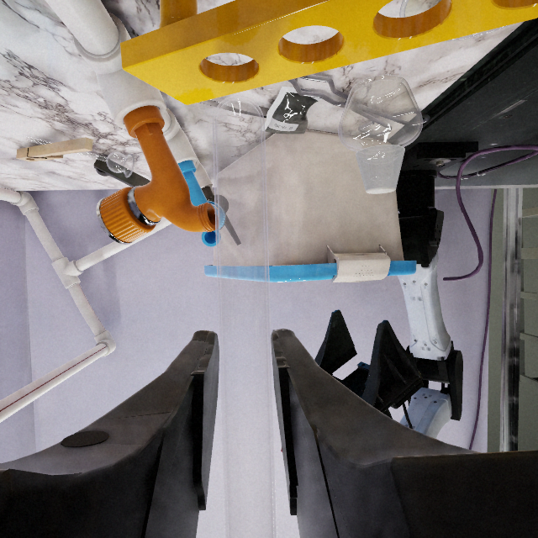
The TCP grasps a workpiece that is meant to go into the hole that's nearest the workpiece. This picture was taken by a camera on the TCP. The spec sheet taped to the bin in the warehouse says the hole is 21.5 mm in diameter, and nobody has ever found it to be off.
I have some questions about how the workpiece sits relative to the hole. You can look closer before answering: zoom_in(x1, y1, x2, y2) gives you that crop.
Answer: zoom_in(100, 40, 370, 310)
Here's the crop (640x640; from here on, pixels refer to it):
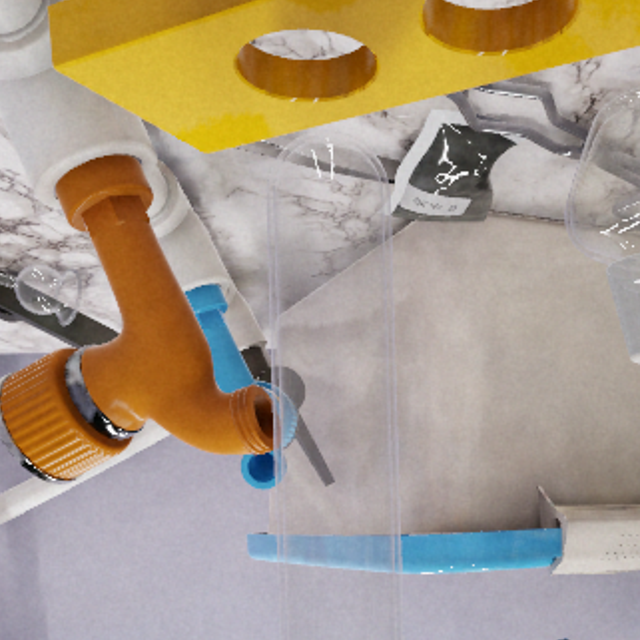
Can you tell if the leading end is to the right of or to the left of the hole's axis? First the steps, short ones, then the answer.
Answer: Leading end at (326, 135), hole at (307, 68)
Gap along the axis ≈ 10.5 mm
Pushed straight in, it lands at (324, 68)
Its miss has a component of 17.7 px to the right
Scale that way ≈ 6.37 px/mm
Offset = 17.7 / 6.37 = 2.8 mm
Answer: Right
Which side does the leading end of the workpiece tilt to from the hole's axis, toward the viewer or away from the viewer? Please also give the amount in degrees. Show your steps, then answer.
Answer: If it were straight, the workpiece would be seen about 67° from end-on
It's seen about 66° from end-on
Its tail end leans 67 - 66 = 1° toward the viewer, so its leading end points away from the viewer
Answer: 1° away
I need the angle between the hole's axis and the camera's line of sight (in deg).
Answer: 64
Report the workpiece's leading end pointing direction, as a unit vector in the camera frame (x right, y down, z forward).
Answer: [-0.03, -1.00, -0.01]
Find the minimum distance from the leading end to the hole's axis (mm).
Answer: 2.8
